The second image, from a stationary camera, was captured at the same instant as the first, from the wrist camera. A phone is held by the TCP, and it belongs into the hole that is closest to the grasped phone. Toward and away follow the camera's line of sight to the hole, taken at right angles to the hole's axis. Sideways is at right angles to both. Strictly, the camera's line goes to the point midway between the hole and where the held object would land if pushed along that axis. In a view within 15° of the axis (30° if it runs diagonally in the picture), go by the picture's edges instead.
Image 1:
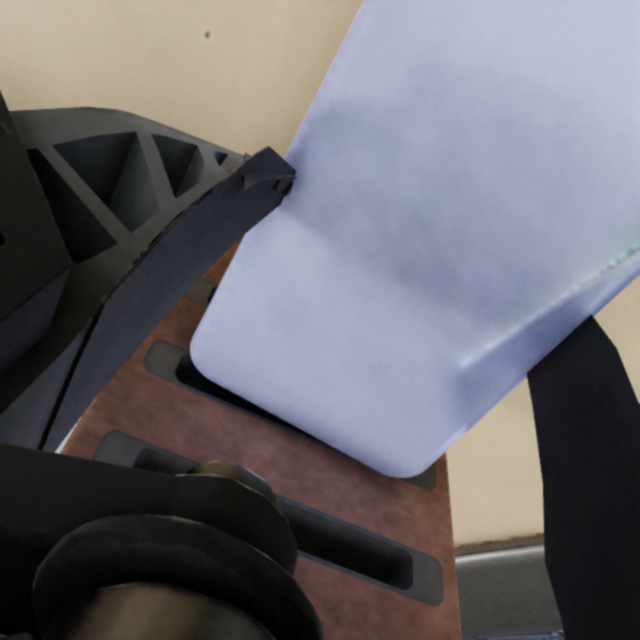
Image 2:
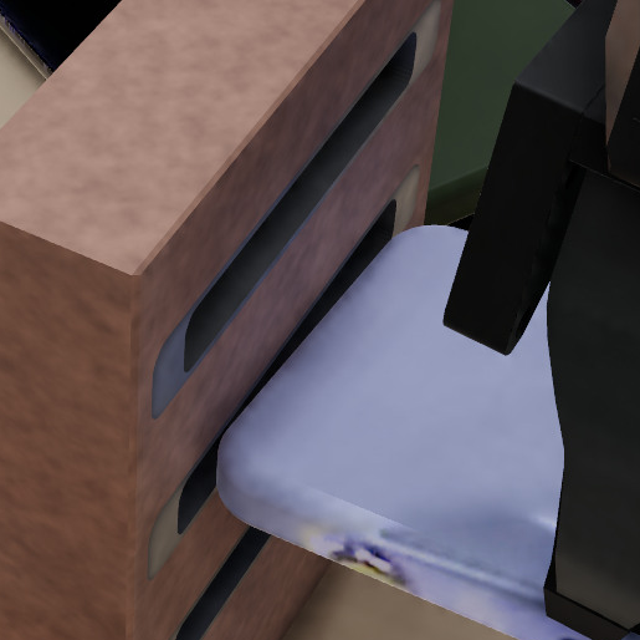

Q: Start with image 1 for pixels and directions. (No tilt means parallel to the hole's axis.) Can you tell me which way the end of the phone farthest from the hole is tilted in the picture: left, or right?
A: Right
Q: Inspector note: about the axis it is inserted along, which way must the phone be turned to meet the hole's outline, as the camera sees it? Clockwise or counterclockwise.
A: counterclockwise
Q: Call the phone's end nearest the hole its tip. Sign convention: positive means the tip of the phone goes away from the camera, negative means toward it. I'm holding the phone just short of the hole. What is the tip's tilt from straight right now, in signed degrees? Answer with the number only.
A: 3
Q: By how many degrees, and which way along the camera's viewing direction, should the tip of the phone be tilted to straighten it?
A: 3° toward the camera
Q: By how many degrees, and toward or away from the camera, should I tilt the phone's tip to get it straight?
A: 3 degrees, toward the camera.
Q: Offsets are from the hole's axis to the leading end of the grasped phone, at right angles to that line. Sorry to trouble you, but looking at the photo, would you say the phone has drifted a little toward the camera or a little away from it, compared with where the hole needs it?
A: toward
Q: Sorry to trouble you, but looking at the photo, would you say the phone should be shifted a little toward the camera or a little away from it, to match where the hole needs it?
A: away
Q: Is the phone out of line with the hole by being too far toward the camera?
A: Yes
